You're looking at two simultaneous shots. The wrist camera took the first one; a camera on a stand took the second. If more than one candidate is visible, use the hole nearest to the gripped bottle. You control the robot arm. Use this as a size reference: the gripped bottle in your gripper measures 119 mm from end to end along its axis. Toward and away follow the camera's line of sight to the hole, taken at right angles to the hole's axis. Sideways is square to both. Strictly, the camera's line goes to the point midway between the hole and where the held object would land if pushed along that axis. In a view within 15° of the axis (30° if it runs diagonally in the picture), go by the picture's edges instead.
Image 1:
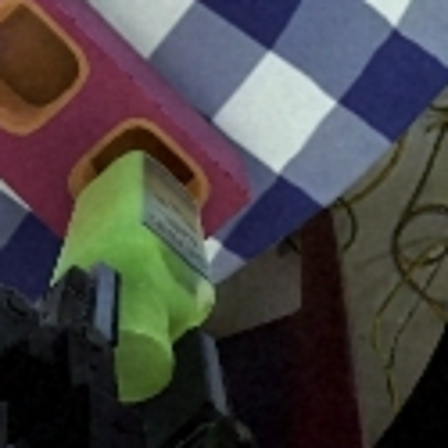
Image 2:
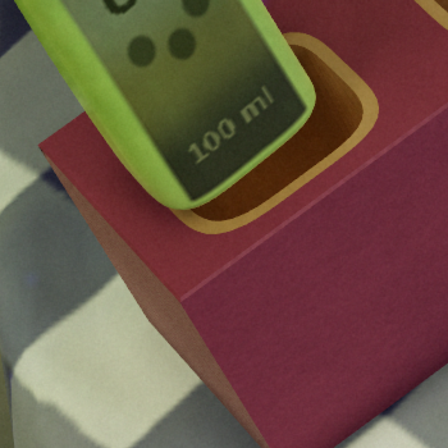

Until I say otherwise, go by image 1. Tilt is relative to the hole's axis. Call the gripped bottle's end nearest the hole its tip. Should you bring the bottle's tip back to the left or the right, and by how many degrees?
The right, 4°

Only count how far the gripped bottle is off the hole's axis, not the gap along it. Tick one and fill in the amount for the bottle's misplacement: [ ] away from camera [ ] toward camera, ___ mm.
Away from camera, 7.5 mm

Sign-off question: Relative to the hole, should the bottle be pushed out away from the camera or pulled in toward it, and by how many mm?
In toward the camera, 7.5 mm

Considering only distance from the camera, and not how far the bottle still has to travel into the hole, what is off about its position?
It is too far from the camera
